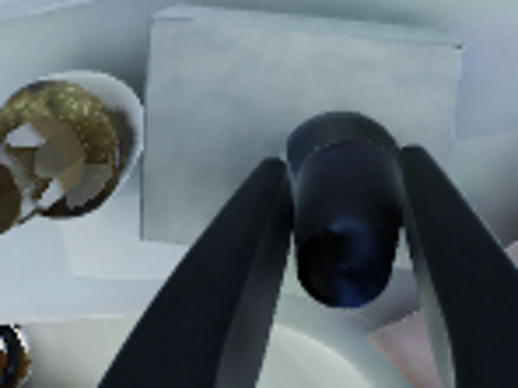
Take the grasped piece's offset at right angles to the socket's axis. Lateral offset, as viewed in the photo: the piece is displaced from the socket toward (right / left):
Right
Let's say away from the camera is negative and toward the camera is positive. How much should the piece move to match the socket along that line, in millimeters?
+1.9 mm
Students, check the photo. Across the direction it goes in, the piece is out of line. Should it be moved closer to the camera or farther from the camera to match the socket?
Closer
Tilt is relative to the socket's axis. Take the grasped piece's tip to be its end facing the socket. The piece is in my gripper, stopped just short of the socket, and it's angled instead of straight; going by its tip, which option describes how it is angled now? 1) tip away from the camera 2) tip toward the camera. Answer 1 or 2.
2
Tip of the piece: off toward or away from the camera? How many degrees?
Toward, 7°
